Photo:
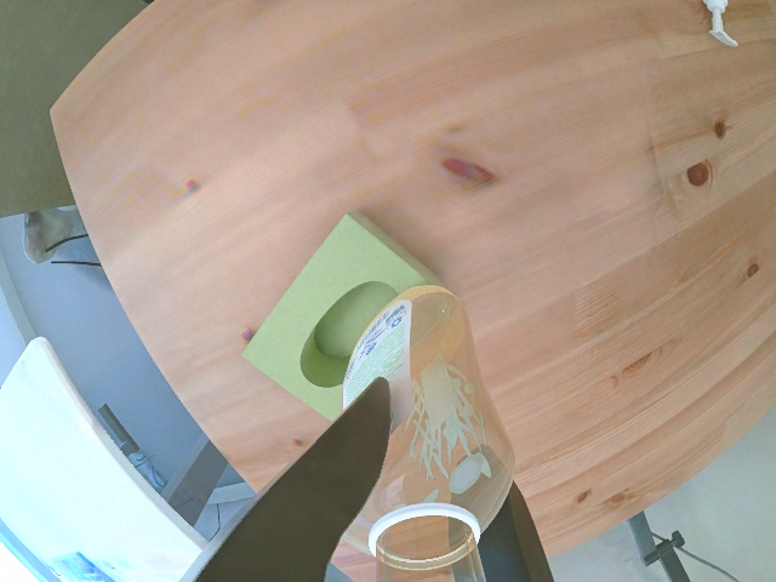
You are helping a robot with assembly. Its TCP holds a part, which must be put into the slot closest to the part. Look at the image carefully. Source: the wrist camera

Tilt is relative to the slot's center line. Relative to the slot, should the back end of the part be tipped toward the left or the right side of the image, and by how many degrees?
Toward the left side, 2 degrees
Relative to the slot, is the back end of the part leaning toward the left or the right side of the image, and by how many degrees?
Toward the right side, 2 degrees
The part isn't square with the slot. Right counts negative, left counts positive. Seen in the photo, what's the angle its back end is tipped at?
-2°
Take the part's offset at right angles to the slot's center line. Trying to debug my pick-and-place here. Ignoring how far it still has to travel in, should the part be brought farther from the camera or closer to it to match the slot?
Farther
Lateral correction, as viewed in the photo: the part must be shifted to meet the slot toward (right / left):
Left
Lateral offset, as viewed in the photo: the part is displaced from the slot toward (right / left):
Right
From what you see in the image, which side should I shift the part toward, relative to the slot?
The left
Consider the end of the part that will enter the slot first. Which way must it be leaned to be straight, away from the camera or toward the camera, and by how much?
Toward the camera, 3°
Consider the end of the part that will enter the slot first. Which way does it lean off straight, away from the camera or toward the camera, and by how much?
Away from the camera, 3°
